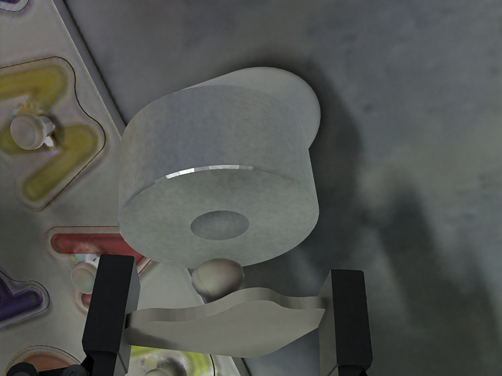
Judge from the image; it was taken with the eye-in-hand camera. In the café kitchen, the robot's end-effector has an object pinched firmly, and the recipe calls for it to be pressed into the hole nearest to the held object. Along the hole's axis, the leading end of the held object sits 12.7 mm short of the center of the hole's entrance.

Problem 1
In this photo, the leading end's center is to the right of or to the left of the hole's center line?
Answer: left
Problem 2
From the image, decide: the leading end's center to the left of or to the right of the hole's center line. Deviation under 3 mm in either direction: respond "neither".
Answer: neither
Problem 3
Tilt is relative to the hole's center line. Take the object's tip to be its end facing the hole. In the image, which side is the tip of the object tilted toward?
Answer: Left
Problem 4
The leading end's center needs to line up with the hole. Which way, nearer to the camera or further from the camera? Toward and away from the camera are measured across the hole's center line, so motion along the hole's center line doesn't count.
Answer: further
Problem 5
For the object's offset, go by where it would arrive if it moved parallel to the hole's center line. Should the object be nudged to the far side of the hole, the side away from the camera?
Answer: Yes
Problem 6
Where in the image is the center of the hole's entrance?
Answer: (220, 226)
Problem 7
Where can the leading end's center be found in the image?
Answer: (215, 264)
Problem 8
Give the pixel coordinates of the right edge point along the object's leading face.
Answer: (237, 260)
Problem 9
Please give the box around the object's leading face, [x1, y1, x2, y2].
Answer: [193, 252, 237, 275]
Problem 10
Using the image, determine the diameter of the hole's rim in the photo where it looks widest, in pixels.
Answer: 59 px
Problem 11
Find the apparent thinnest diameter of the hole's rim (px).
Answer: 30 px
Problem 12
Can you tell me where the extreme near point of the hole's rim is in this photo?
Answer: (219, 210)
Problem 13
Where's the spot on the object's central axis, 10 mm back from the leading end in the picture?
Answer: (222, 302)
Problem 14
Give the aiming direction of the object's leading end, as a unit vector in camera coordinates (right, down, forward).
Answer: [-0.18, -0.80, 0.57]
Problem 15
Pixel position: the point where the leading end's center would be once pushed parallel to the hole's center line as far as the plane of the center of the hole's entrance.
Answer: (212, 218)
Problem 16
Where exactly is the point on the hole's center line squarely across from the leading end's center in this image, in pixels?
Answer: (223, 270)
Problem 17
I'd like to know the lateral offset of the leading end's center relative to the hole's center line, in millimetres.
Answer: 4.2 mm
